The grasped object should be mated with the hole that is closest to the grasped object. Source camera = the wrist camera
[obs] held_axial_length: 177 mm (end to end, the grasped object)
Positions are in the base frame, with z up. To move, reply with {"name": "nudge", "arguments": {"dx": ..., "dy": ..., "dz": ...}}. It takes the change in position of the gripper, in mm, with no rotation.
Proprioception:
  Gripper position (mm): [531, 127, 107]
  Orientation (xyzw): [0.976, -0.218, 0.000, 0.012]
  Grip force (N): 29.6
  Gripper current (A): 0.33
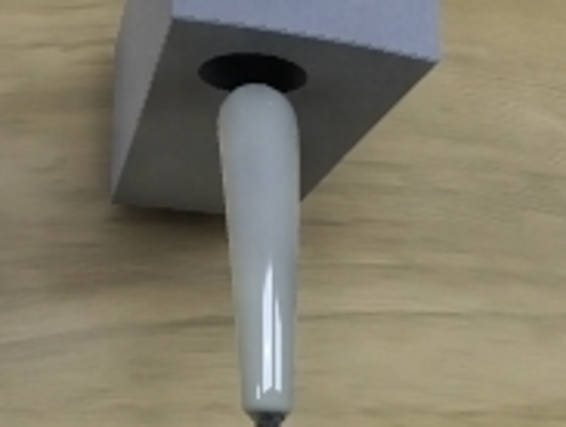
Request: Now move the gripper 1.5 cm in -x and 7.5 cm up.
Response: {"name": "nudge", "arguments": {"dx": -15, "dy": 0, "dz": 75}}
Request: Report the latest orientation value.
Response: [0.976, -0.218, 0.000, 0.012]
